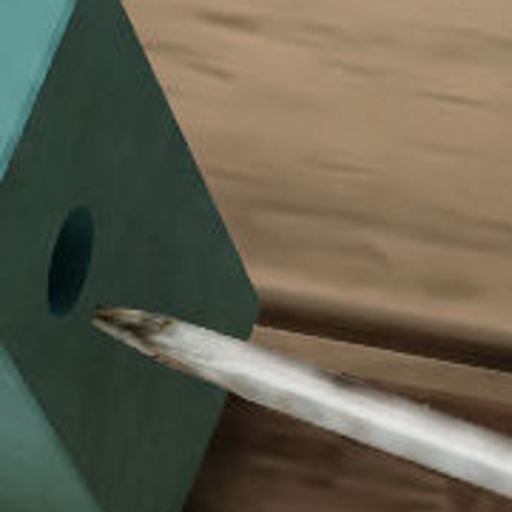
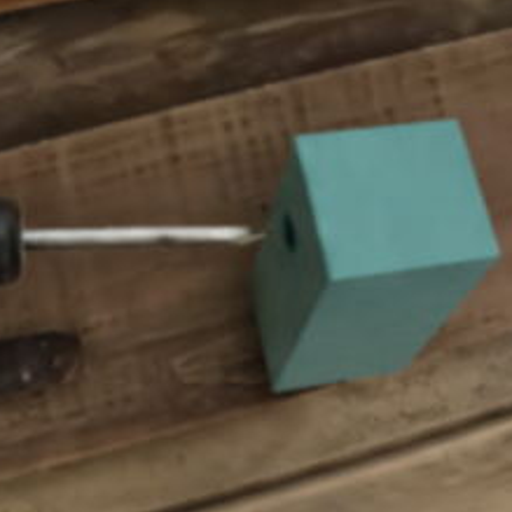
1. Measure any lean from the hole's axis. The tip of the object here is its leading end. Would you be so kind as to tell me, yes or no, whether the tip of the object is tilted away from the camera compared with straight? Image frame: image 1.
Yes
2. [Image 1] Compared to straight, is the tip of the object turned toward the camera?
No
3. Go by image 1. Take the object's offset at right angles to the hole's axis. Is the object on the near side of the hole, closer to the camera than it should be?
No
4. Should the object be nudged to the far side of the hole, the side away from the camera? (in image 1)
No
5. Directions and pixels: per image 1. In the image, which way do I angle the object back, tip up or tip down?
Tip down
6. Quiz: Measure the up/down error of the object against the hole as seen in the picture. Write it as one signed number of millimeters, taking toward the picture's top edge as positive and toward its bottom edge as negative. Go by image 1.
-3.7 mm
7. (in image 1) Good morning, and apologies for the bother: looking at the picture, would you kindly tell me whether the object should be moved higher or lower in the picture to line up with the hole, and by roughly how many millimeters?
Higher, by 3.7 mm
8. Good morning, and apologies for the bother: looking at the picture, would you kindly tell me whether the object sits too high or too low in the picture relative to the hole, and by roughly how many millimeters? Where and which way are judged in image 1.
Too low, by 3.7 mm
